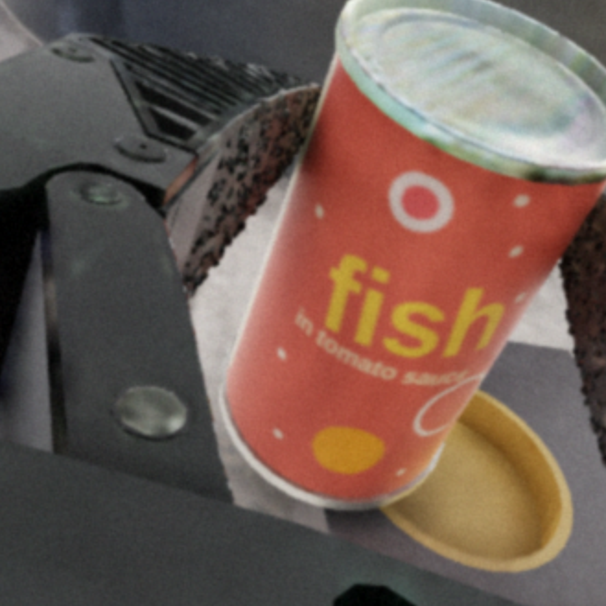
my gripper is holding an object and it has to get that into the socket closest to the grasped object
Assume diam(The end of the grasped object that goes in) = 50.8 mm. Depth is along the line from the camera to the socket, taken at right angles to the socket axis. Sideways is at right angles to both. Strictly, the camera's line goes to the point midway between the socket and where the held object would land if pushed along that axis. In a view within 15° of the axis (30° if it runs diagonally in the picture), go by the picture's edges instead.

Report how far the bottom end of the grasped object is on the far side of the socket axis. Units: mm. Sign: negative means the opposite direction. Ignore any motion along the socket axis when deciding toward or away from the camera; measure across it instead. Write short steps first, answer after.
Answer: Leading end at (334, 398), socket at (457, 456)
Gap along the axis ≈ 6.8 mm
Pushed straight in, it lands at (323, 421)
Its miss has a component of 36.8 px toward the camera
Scale that way ≈ 2.93 px/mm
Offset = 36.8 / 2.93 = 12.6 mm
Answer: -12.6
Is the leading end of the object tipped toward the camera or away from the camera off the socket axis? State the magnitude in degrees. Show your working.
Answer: If it were straight, the object would be seen about 52° from end-on
It's seen about 40° from end-on
Its top leans 52 - 40 = 12° toward the camera, so its leading end points away from the camera
Answer: away, 12°
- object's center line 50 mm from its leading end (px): (412, 235)
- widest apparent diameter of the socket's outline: 238 px
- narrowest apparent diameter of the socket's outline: 145 px
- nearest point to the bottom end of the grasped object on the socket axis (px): (469, 435)
